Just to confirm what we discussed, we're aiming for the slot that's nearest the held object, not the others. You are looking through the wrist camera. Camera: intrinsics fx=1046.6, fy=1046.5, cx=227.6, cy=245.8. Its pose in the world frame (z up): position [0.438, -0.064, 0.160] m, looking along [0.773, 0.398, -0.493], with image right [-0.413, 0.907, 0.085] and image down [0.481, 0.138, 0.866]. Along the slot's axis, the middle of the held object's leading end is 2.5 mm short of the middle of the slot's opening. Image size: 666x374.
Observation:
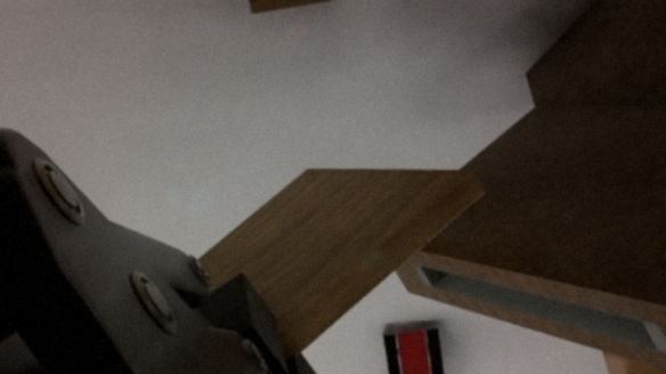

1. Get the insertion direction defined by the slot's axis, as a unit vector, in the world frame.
[-0.44, 0.70, -0.57]

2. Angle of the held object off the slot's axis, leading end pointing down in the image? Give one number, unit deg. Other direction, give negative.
-1.1

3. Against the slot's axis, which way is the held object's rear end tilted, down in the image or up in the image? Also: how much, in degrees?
Down, 1.1°

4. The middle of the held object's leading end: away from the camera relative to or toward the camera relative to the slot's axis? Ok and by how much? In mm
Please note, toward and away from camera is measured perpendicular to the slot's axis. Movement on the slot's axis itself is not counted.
Away, 2 mm

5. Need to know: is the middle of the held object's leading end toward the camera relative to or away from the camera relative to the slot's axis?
Away

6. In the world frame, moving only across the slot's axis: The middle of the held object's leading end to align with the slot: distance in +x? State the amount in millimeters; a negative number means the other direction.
-2

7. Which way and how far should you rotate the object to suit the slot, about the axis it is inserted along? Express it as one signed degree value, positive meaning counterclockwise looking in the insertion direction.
-2.6°

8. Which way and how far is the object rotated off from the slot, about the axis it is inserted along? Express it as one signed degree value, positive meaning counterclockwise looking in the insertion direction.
+2.6°

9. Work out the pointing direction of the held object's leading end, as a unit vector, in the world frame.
[-0.45, 0.68, -0.58]

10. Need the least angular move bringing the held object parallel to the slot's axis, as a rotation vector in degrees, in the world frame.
[1, 0, 0]

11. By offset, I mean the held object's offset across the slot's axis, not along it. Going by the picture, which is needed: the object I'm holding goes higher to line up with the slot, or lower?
lower

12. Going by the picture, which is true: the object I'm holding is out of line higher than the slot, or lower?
higher

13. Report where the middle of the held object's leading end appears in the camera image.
(383, 177)

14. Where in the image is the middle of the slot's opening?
(520, 301)

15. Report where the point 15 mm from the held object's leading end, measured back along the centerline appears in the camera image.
(313, 236)

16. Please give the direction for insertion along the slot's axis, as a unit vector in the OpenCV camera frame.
[0.77, -0.61, 0.21]

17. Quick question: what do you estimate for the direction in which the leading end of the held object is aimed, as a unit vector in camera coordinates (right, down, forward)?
[0.75, -0.62, 0.21]

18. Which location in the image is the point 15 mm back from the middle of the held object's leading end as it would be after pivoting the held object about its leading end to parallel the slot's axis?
(312, 235)

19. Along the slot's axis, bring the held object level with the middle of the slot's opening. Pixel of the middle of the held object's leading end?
(395, 168)
